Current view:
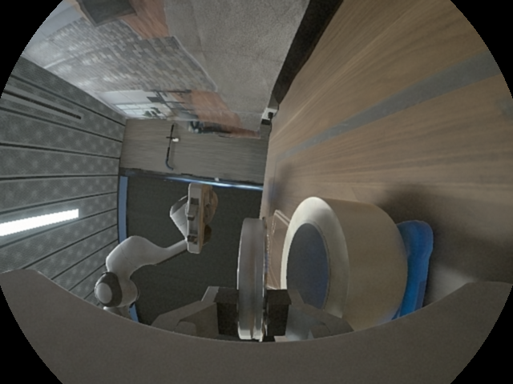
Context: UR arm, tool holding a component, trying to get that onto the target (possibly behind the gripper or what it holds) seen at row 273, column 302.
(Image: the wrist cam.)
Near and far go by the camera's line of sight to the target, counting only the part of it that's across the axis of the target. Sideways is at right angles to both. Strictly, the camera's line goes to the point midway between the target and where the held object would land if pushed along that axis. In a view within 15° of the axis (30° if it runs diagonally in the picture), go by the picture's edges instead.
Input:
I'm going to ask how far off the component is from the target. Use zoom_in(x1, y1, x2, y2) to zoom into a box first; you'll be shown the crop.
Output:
zoom_in(160, 114, 430, 384)
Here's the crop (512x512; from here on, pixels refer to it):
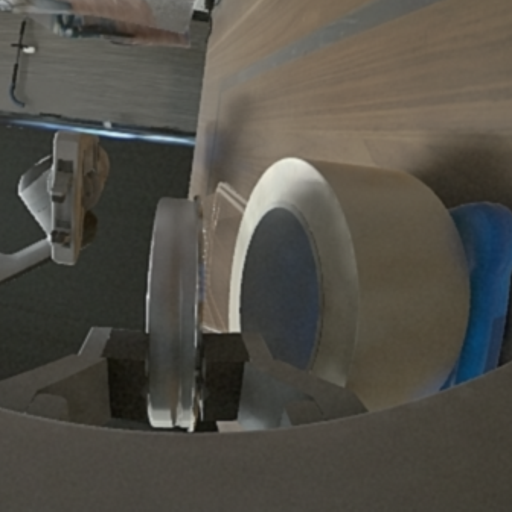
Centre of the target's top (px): x=269, y=302
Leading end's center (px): x=195, y=313
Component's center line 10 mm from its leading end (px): x=167, y=312
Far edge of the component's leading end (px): x=189, y=311
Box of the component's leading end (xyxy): [188, 194, 206, 431]
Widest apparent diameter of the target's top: 291 px
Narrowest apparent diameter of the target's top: 126 px
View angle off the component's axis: 86 degrees
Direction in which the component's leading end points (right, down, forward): [1.00, 0.04, 0.01]
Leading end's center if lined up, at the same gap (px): x=192, y=301
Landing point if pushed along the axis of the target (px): x=275, y=313
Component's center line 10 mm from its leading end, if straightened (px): x=167, y=312
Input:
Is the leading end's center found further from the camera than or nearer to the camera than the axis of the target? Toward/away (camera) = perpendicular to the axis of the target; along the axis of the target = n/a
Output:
Nearer
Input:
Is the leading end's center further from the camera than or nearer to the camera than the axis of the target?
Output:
Nearer
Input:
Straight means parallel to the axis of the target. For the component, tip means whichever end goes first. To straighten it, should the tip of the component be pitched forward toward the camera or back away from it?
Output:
The tip should be pitched back away from the camera.
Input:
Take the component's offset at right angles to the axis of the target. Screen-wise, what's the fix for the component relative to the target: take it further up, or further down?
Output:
Take it further up on the screen.
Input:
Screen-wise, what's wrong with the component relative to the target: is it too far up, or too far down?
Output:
It's too far down on the screen.
